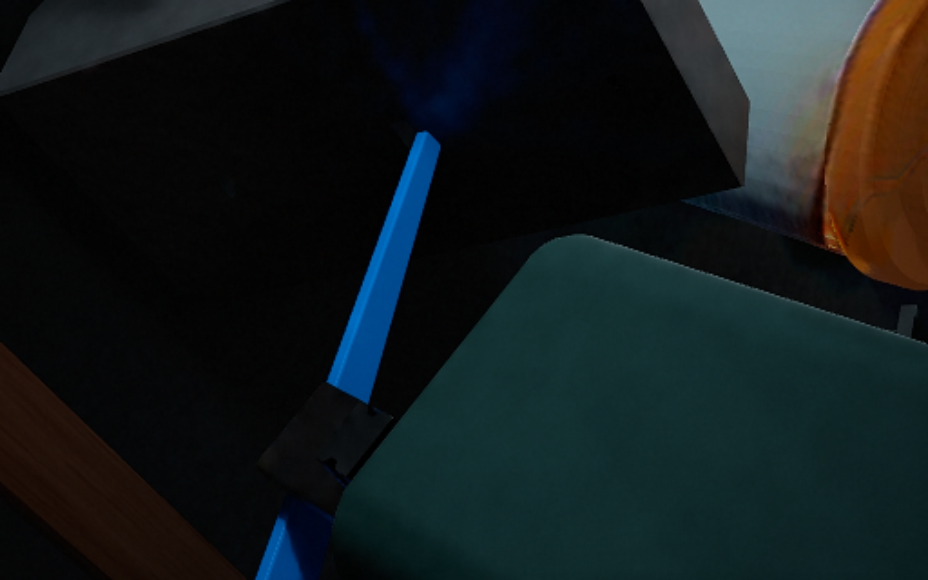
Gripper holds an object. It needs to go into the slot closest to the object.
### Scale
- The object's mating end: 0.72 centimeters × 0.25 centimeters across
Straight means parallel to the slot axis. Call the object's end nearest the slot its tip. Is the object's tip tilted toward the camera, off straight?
Yes.
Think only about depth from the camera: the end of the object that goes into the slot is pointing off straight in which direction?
Toward the camera
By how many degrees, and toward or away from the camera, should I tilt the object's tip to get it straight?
4.2 degrees, away from the camera.
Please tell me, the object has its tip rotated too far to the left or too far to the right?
Too far to the right.
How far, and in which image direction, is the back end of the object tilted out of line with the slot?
3.1° to the left
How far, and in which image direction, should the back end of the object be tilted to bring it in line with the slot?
3.1° to the right
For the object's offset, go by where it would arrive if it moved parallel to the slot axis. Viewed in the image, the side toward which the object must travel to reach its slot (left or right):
Left
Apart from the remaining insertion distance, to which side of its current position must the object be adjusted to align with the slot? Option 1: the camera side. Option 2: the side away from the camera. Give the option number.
2
